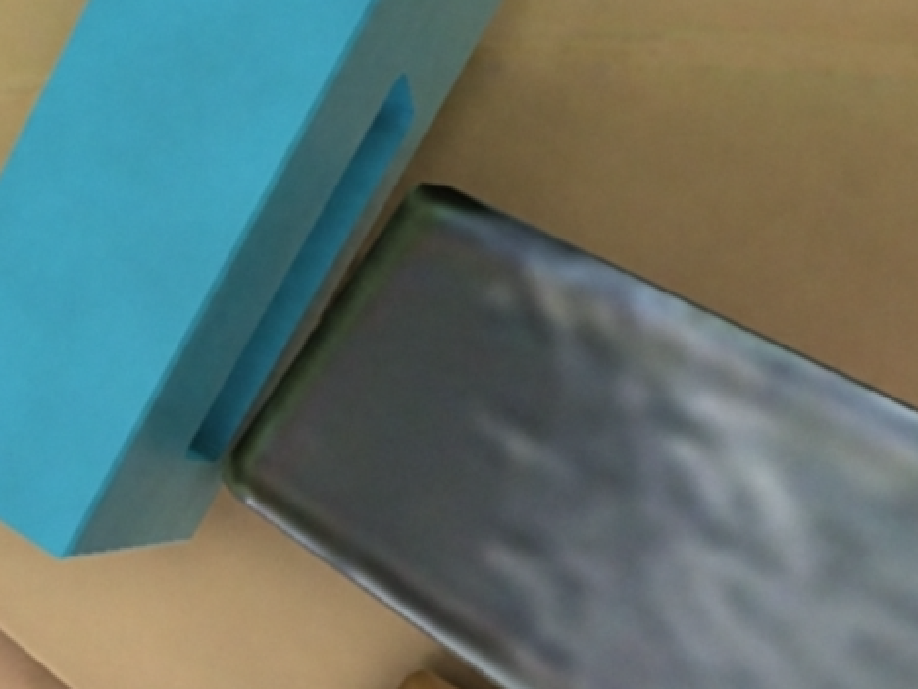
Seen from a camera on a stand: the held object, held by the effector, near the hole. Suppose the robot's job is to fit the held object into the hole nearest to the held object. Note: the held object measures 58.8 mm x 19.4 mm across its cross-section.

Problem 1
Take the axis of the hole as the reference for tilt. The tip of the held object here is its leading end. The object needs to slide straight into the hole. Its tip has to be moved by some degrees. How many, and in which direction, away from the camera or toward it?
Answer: 7.0 degrees, toward the camera.

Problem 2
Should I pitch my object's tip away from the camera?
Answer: No.

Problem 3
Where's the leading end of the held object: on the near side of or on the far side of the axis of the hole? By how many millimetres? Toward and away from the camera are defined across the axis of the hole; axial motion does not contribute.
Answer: far side, 17.7 mm

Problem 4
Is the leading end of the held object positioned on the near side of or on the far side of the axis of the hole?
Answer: far side

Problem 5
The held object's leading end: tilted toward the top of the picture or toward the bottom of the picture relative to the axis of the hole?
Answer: up

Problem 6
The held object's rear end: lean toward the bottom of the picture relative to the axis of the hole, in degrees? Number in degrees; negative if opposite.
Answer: 4.0

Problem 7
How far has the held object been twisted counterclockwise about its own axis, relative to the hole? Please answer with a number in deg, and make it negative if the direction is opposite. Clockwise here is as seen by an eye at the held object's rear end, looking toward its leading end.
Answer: 0.5

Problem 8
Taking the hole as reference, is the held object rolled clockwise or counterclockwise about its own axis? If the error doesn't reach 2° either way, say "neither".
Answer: neither
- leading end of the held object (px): (323, 339)
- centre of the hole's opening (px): (302, 283)
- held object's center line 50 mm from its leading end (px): (618, 514)
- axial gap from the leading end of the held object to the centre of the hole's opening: 3.8 mm
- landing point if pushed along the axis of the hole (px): (303, 329)
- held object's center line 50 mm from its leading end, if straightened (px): (632, 493)
